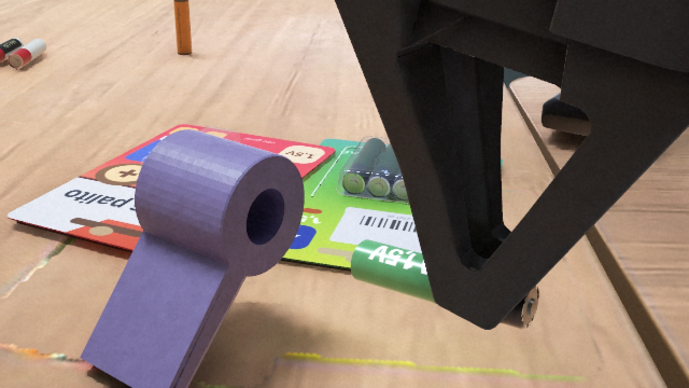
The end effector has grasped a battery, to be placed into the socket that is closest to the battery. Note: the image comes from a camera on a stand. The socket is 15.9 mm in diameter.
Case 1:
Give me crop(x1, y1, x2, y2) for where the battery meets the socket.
crop(120, 58, 450, 388)
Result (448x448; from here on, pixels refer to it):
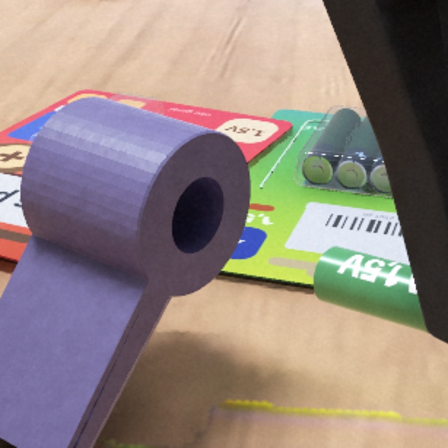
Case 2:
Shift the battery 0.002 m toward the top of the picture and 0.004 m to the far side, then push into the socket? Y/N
No. Tilt the battery's rear end 4 degrees toward the bottom of the picture, pivoting on its leading end. Then make that move, and guide it straight in.
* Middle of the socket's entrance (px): (198, 215)
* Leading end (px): (327, 273)
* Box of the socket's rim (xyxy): [171, 176, 223, 253]
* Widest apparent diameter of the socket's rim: 80 px
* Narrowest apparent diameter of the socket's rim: 47 px
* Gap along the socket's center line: 0.035 m
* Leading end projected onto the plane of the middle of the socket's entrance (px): (183, 221)
